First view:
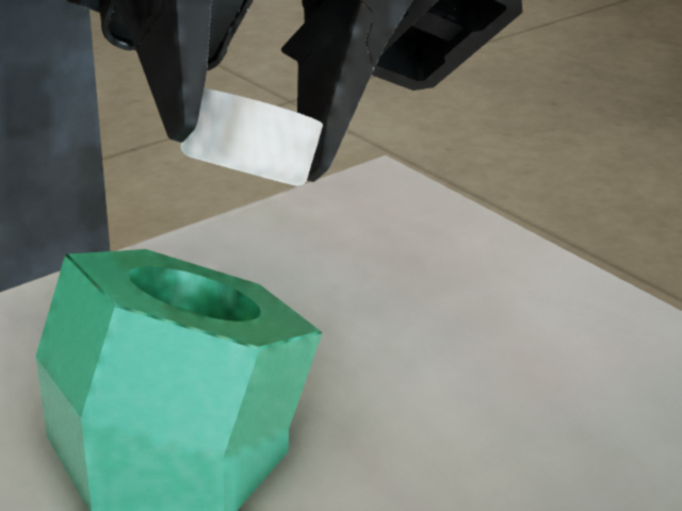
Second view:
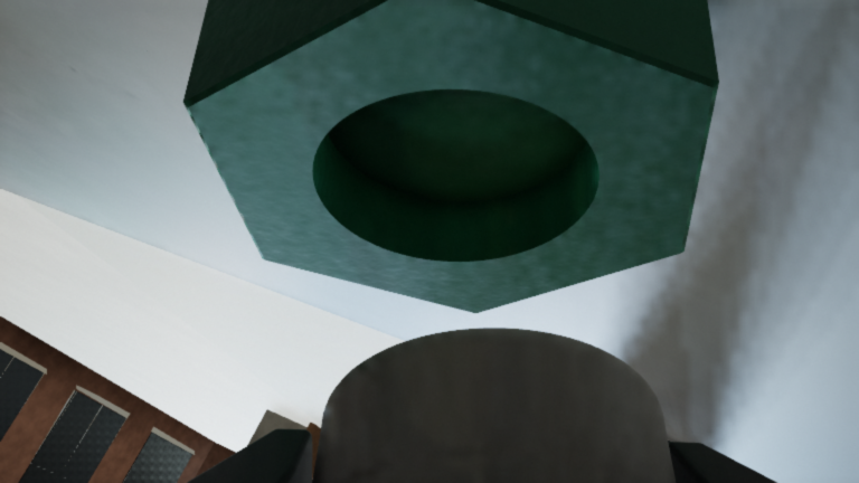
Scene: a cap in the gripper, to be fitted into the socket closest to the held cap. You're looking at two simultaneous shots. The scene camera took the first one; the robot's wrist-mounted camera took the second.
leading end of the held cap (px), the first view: (243, 171)
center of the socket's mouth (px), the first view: (196, 293)
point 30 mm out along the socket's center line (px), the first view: (227, 195)
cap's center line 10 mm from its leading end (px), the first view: (251, 138)
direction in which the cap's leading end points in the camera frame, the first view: [-0.26, 0.96, 0.05]
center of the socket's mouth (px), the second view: (455, 186)
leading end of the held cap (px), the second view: (491, 417)
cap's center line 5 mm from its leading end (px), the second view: (492, 456)
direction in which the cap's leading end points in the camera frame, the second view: [0.04, -0.75, 0.66]
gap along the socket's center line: 0.037 m
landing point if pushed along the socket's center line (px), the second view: (496, 158)
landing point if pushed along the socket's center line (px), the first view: (205, 287)

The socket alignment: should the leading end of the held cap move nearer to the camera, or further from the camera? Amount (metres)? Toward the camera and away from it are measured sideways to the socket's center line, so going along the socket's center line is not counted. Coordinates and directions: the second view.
0.007 m further

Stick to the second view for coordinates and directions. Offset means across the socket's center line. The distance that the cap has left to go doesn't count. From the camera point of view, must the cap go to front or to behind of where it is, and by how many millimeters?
To behind, 7 mm

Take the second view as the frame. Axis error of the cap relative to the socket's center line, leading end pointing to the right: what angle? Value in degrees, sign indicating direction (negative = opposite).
-1

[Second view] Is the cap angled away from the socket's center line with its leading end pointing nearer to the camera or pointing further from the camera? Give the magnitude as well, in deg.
9 degrees further

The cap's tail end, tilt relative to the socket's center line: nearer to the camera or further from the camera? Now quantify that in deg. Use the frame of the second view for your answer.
9 degrees nearer
